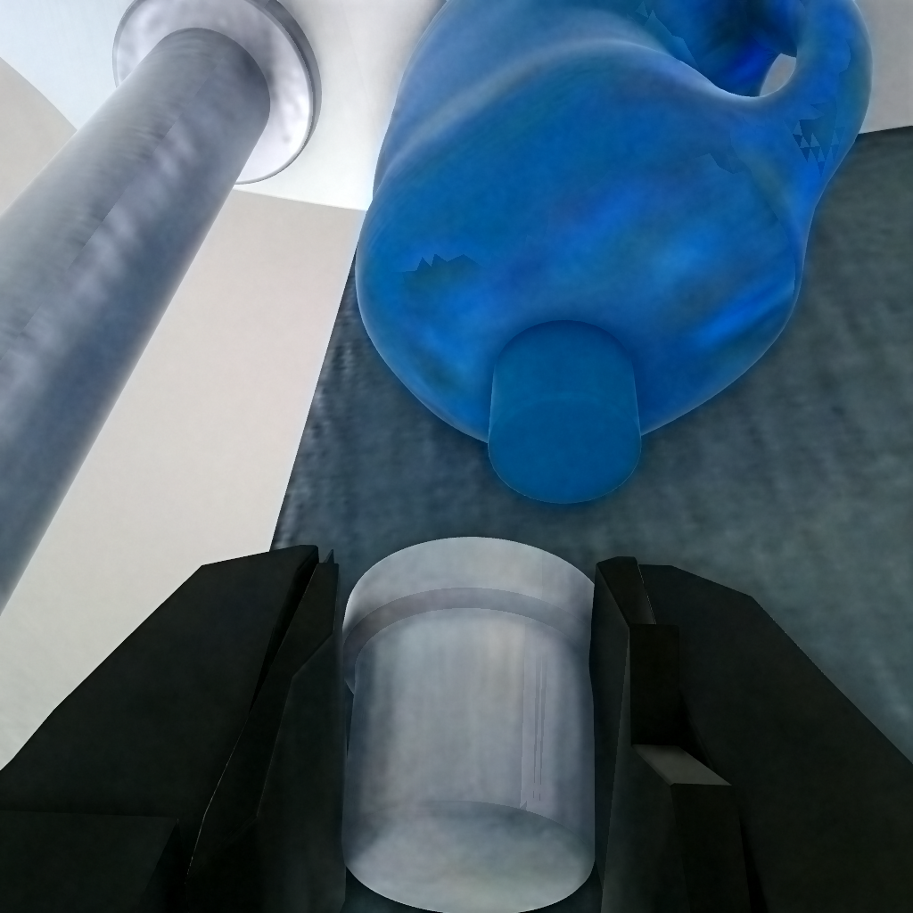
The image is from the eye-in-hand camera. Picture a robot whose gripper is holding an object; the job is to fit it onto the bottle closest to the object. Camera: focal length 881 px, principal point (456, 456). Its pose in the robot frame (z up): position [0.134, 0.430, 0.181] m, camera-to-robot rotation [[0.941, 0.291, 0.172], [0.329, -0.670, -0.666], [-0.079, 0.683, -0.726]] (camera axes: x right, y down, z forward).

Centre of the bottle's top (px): (563, 452)
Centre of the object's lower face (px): (477, 622)
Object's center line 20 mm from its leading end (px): (467, 824)
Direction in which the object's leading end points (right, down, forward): [0.06, -0.67, 0.74]
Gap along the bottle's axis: 14.5 mm
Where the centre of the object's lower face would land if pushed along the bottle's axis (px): (485, 513)
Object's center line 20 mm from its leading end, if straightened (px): (462, 826)

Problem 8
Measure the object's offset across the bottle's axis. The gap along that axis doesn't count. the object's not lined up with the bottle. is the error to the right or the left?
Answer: to the left

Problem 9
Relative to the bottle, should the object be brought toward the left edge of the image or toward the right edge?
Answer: It should be brought toward the right edge.

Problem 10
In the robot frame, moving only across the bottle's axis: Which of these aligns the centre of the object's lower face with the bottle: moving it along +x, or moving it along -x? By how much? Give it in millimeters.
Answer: +x, 4.1 mm

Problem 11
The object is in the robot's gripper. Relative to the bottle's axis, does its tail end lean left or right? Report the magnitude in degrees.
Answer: Right, 1 deg

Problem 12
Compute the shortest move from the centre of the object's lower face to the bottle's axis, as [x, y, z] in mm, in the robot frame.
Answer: [4.1, 11.7, 0.0]

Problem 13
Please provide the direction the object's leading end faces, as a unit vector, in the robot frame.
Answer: [-0.01, -0.02, -1.00]

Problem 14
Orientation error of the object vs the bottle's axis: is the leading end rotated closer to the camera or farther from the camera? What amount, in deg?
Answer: Farther, 1 deg

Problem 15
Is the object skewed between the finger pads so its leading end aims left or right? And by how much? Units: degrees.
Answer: Right, 1 deg

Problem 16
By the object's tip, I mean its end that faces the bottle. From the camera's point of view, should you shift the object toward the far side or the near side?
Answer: The near side

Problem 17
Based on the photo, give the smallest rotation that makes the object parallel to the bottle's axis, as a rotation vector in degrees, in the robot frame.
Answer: [1, -1, 0]
